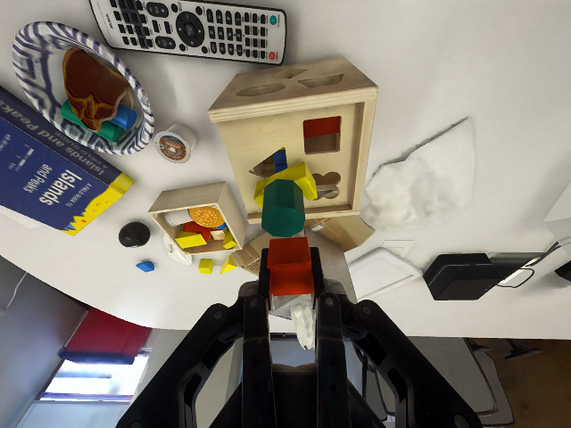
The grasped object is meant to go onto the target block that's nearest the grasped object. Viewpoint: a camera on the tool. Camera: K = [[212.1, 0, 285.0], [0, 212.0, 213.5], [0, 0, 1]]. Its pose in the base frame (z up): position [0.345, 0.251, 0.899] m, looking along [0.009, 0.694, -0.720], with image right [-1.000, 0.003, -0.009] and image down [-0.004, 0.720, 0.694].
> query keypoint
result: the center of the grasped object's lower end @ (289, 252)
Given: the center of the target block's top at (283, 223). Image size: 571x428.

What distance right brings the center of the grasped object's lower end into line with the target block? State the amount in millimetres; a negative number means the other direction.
-6
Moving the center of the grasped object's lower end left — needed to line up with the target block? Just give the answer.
yes
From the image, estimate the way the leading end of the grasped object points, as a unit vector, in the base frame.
[0.02, 0.24, -0.97]
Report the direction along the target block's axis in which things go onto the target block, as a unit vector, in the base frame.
[0.00, 0.00, -1.00]
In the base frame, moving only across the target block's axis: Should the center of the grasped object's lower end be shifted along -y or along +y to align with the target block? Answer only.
-y
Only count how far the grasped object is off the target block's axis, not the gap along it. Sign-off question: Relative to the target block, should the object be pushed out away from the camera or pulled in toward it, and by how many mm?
In toward the camera, 2 mm
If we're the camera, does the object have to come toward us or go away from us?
toward us
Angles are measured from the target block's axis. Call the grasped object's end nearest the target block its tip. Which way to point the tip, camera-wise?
Toward the camera.
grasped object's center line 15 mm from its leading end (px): (290, 266)
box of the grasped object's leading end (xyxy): [269, 235, 308, 268]
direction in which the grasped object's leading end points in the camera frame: [-0.01, -0.50, 0.86]
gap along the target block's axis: 29 mm
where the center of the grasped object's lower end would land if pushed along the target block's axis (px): (289, 225)
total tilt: 14°
